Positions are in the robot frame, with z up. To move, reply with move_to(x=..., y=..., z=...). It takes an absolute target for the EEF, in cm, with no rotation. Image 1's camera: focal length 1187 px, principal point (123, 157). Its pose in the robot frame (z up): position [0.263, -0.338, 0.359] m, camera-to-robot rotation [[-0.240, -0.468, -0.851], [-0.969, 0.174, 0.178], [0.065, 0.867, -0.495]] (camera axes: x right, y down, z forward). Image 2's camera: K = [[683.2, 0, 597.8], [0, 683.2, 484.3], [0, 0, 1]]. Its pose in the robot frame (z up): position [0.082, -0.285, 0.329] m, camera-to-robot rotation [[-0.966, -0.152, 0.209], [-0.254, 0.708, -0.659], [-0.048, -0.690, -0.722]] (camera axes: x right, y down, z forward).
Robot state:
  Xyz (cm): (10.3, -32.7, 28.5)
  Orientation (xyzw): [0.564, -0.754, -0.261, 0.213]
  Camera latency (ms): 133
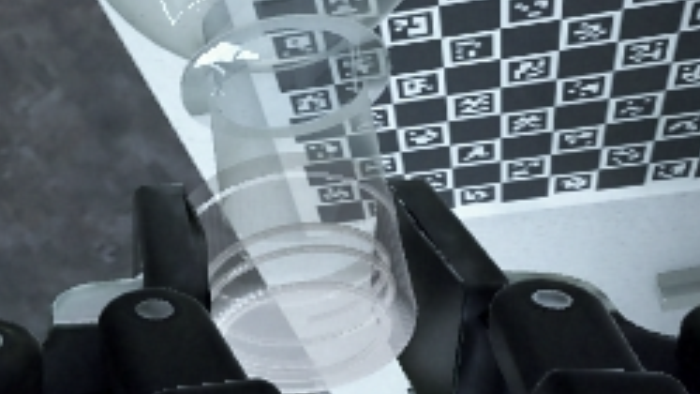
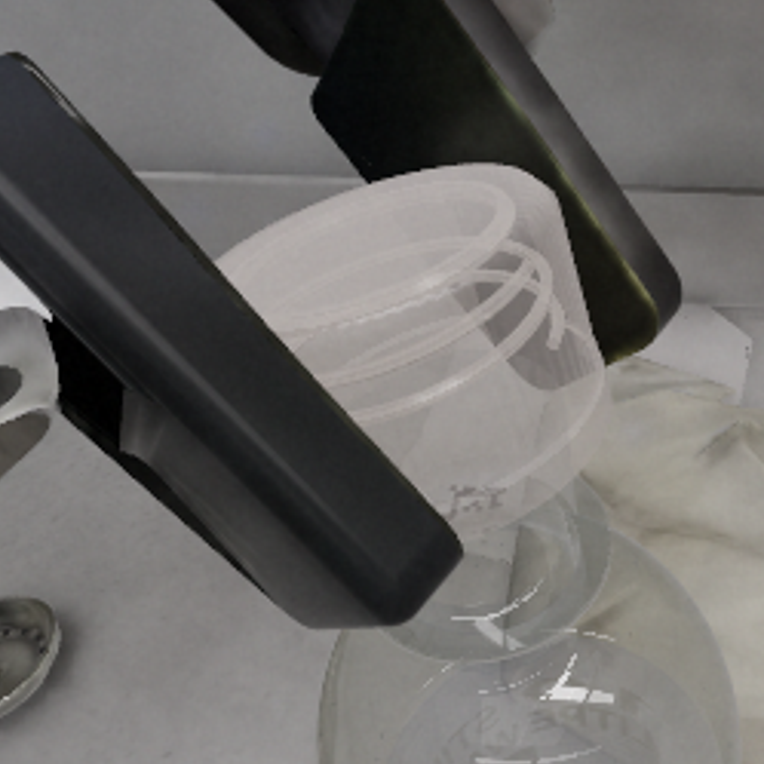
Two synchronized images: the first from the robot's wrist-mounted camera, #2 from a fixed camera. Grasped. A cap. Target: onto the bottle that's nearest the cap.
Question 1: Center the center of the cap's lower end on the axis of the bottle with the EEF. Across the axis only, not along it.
move_to(x=10.5, y=-33.0, z=28.5)
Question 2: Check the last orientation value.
[0.564, -0.754, -0.261, 0.213]
